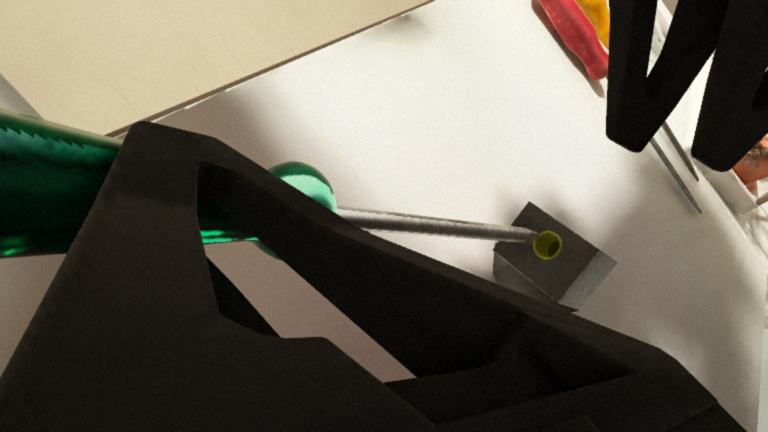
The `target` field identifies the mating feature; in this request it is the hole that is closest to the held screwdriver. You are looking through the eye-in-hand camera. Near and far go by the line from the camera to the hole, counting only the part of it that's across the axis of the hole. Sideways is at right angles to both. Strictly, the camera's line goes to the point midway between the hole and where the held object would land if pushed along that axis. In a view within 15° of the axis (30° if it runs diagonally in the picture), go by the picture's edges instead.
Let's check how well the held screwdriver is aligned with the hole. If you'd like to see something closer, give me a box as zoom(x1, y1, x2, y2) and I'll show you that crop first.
zoom(470, 180, 570, 280)
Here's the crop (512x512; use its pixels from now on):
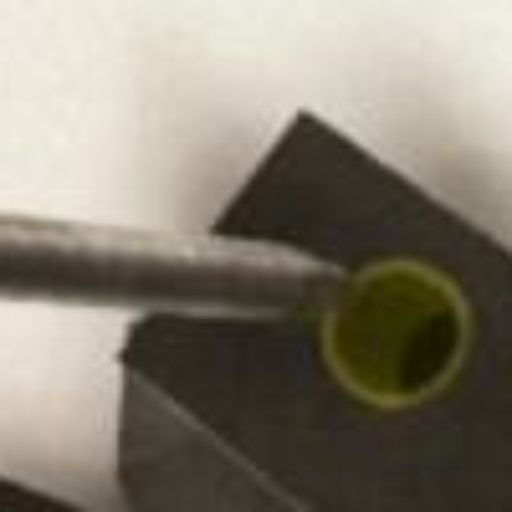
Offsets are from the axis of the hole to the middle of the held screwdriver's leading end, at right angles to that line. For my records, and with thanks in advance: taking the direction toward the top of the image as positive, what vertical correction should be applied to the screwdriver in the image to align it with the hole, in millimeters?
-1.4 mm
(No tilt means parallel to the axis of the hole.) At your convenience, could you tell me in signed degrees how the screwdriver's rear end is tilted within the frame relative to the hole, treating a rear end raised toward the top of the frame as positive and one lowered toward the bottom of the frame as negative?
-10°
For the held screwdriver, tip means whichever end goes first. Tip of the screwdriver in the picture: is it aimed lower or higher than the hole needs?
higher
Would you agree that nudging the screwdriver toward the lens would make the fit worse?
No
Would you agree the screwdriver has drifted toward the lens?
No
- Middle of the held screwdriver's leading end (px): x=359, y=290
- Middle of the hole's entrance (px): x=395, y=332
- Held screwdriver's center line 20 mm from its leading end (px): x=245, y=279
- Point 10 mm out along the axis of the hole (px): x=347, y=305
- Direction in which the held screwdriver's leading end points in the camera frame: [0.63, 0.07, 0.77]
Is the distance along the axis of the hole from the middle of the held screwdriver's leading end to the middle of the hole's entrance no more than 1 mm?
Yes
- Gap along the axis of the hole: 0.7 mm
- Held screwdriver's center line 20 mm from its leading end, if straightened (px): x=258, y=231
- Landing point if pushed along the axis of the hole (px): x=362, y=292
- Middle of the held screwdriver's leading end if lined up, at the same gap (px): x=392, y=331
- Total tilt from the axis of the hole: 10°
